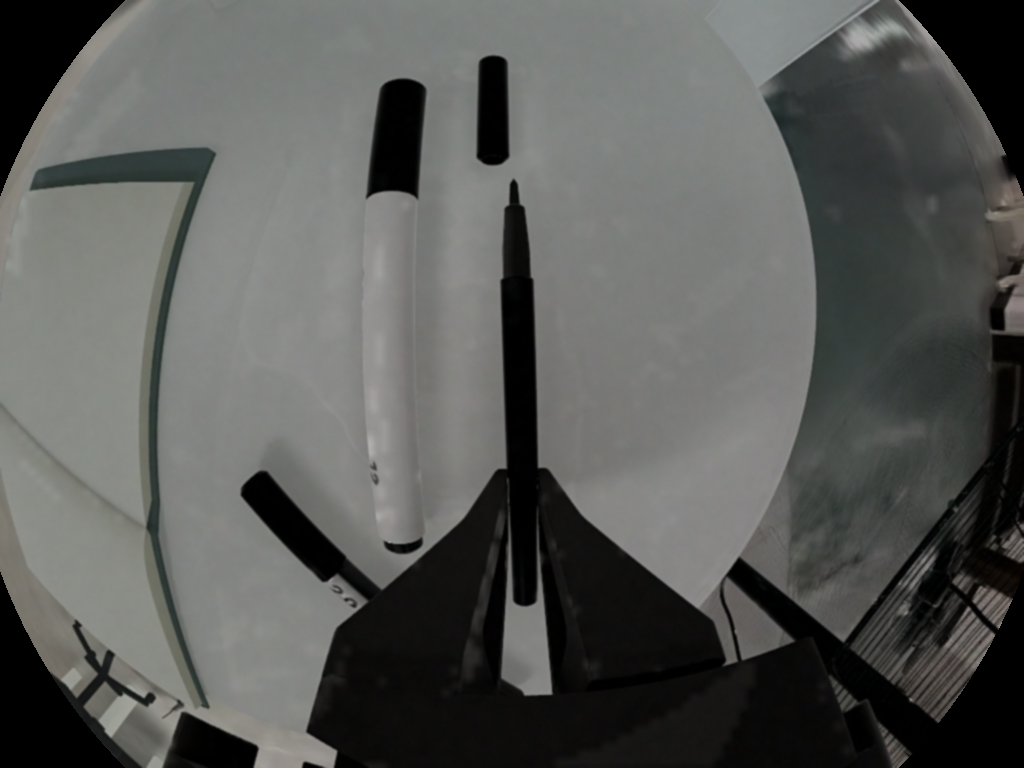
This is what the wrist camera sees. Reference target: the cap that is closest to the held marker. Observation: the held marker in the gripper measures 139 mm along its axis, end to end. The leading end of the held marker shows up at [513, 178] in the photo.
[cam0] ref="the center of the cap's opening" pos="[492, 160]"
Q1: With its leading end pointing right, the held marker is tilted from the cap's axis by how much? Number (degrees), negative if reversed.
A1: -1
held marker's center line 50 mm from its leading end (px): [518, 342]
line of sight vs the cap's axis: 62°
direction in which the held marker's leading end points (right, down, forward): [-0.03, -0.99, -0.12]
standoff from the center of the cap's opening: 6.9 mm
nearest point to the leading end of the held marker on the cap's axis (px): [493, 179]
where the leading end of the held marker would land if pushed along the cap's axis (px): [513, 158]
